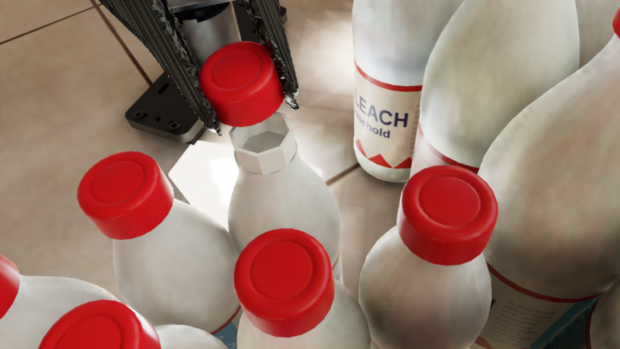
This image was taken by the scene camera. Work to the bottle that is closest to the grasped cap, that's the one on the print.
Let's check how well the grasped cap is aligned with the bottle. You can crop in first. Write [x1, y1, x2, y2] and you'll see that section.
[190, 40, 340, 190]
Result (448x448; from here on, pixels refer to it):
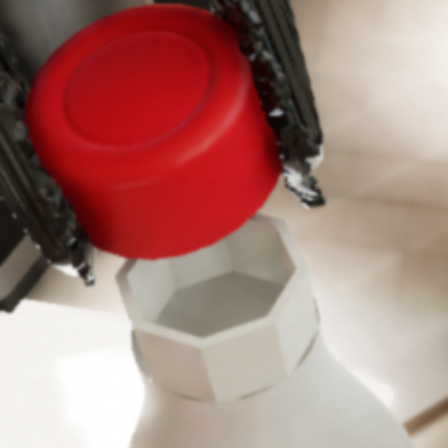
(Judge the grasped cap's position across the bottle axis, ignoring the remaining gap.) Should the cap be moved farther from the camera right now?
No
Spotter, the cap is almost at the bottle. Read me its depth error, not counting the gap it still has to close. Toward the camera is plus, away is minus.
-14 mm
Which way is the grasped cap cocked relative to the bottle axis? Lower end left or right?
Right
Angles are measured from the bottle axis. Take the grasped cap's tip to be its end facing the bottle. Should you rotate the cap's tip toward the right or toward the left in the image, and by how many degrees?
Toward the left, 7.7°
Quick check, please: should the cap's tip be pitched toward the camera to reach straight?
Yes
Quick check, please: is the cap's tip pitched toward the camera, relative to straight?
No
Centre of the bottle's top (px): (211, 272)
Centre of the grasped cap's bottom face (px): (172, 165)
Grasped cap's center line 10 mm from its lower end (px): (146, 110)
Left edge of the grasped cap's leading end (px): (63, 203)
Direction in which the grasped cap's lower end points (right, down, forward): [0.19, 0.50, 0.85]
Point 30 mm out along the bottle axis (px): (160, 75)
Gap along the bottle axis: 6 mm
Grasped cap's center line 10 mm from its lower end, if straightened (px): (156, 103)
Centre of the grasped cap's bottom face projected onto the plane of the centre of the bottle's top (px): (181, 197)
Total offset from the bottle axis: 15 mm
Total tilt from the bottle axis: 9.2°
